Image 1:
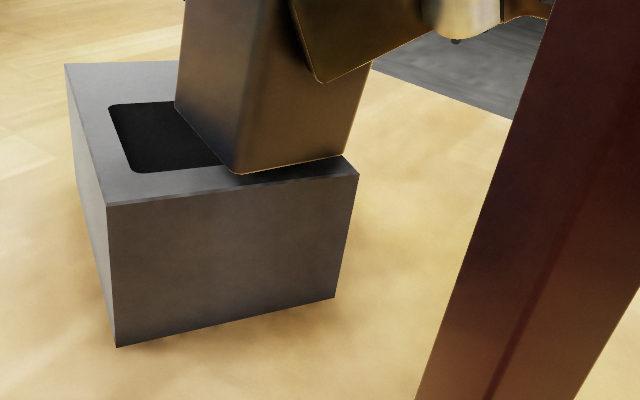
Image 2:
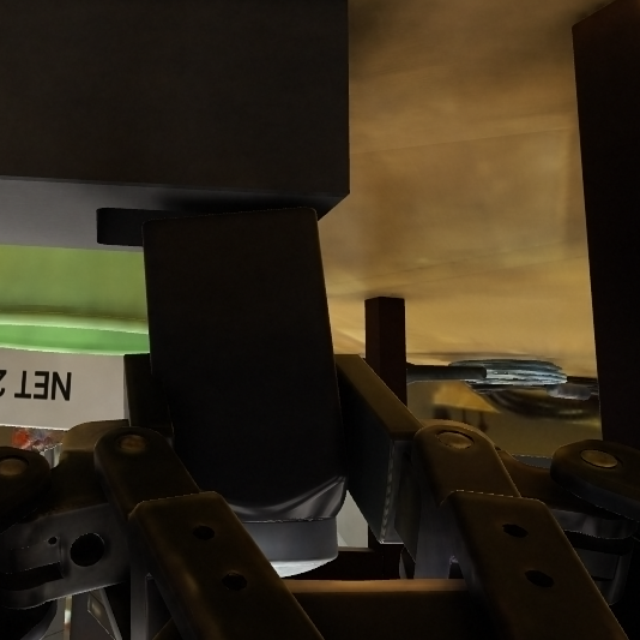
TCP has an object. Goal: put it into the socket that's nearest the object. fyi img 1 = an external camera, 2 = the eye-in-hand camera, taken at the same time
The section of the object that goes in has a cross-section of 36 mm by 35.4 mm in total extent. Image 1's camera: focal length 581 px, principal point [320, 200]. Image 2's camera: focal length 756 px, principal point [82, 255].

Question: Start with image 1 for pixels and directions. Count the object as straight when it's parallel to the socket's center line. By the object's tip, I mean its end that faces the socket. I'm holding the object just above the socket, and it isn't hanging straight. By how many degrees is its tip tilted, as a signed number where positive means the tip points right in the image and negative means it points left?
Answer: -4.9°

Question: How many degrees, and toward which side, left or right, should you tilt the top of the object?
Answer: 4.9 degrees, left

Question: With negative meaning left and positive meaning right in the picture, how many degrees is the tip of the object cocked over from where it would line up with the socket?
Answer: -4.9°

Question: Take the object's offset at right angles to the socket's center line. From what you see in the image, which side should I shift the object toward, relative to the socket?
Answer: The left

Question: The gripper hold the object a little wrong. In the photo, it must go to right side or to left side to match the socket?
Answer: Left side

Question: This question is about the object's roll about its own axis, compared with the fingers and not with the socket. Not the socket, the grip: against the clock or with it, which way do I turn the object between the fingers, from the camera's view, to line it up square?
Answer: with

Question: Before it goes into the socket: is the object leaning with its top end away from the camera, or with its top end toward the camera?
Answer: toward

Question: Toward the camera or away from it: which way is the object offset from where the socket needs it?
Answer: Toward

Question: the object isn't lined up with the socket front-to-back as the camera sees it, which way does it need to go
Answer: back, away from the camera

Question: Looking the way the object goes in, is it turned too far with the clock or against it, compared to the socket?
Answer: Against it

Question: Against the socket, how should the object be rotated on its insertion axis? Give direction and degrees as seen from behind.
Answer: Clockwise 10.9°

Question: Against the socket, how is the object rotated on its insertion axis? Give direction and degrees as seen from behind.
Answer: Anticlockwise 10.9°
